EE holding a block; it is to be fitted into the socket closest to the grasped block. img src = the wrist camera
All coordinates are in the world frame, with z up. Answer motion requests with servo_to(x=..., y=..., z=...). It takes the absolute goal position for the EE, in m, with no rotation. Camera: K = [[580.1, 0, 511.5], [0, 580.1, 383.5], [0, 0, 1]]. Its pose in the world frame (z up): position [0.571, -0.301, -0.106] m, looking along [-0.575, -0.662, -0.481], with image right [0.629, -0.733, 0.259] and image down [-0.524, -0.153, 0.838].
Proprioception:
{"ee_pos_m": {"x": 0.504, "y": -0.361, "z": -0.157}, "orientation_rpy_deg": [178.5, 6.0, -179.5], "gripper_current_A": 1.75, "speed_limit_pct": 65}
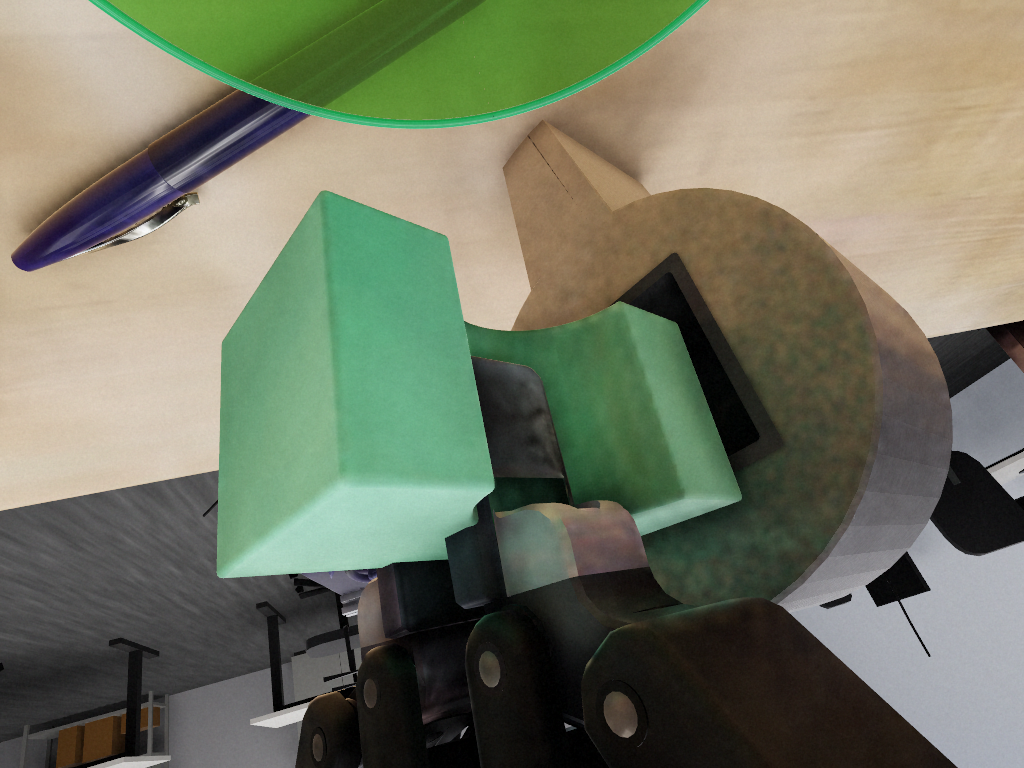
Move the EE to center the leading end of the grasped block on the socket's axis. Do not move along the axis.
servo_to(x=0.507, y=-0.361, z=-0.166)
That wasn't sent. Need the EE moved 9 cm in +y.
servo_to(x=0.504, y=-0.271, z=-0.157)
